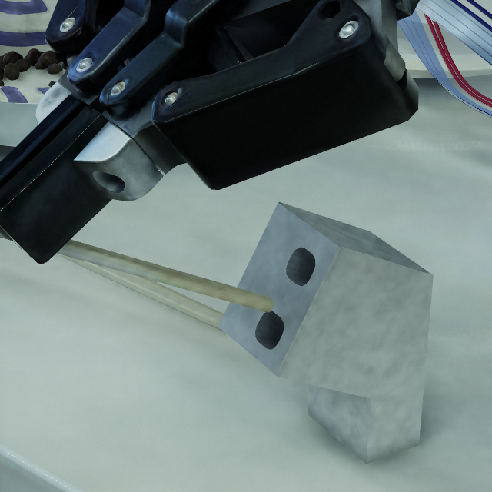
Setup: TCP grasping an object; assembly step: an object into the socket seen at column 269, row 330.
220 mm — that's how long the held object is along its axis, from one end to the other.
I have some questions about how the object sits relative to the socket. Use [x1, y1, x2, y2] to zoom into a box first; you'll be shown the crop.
[190, 230, 330, 370]
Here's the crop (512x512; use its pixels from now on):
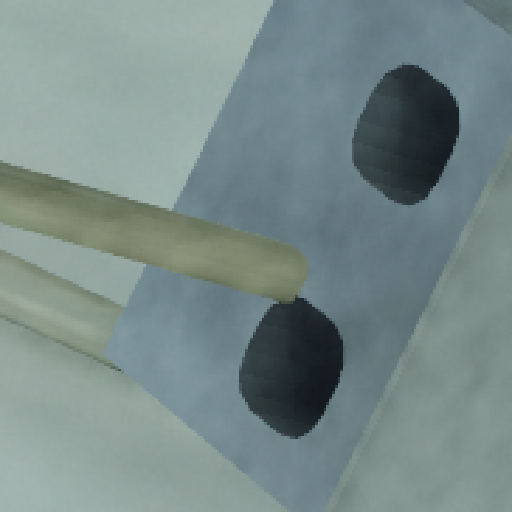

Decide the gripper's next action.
Shift the object 7 mm down in the image and 4 mm away from the camera. Then guide it straight in.
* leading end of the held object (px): (285, 273)
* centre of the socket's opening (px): (291, 367)
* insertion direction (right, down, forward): [0.73, 0.22, 0.65]
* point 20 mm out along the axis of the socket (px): (104, 319)
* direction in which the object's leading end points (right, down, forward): [0.73, 0.23, 0.64]
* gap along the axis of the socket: 6 mm
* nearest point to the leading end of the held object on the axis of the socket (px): (232, 352)
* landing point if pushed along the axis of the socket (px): (344, 289)
